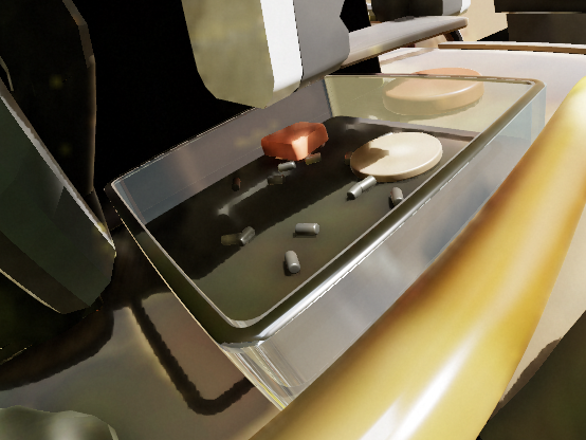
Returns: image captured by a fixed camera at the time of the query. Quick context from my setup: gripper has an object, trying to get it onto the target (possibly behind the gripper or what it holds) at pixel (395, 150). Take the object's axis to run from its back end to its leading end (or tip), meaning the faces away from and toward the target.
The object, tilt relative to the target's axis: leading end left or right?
Left
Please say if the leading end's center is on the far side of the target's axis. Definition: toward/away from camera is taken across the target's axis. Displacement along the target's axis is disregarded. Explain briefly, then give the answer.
Leading end at (384, 42), target at (395, 150)
Gap along the axis ≈ 24.1 mm
Pushed straight on, it lands at (407, 162)
Its miss has a component of 13.6 px to the near side
Scale that way ≈ 2.11 px/mm
Offset = 13.6 / 2.11 = 6.4 mm
Answer: No
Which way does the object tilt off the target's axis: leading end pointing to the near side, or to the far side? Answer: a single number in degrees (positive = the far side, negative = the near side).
2
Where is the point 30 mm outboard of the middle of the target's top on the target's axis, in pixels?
(365, 10)
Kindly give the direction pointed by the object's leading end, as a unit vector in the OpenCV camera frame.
[0.17, 0.87, 0.47]
